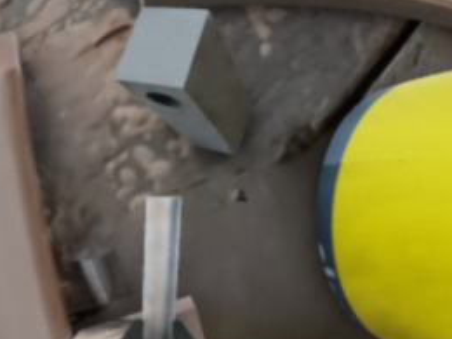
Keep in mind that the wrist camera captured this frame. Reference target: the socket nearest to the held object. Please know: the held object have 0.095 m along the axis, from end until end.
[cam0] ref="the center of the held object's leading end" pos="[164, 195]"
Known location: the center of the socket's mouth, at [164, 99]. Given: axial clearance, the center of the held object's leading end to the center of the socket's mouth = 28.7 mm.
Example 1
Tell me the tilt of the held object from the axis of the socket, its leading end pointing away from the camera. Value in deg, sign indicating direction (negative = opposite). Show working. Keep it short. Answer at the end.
If it were straight, the held object would be seen about 89° from end-on
It's seen about 88° from end-on
Its rear end leans 89 - 88 = 1° nearer to the camera, so its leading end points further from the camera
=> 1
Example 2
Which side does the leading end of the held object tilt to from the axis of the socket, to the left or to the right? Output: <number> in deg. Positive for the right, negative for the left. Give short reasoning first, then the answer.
Leading end at [164, 195]
30 mm back along its center line: [160, 291]
If it were straight, that would be at [136, 287]
The difference has a component of 24.2 px to the right
At about 3.17 px/mm, that's 24.2 / 3.17 = 7.6 mm
Its rear end leans asin(7.6 / 30) = 15° that way, so its leading end points to the left
=> -15
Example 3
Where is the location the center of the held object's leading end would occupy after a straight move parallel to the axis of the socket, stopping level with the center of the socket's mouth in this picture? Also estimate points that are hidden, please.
[191, 108]
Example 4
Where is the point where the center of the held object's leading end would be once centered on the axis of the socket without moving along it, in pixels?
[136, 187]
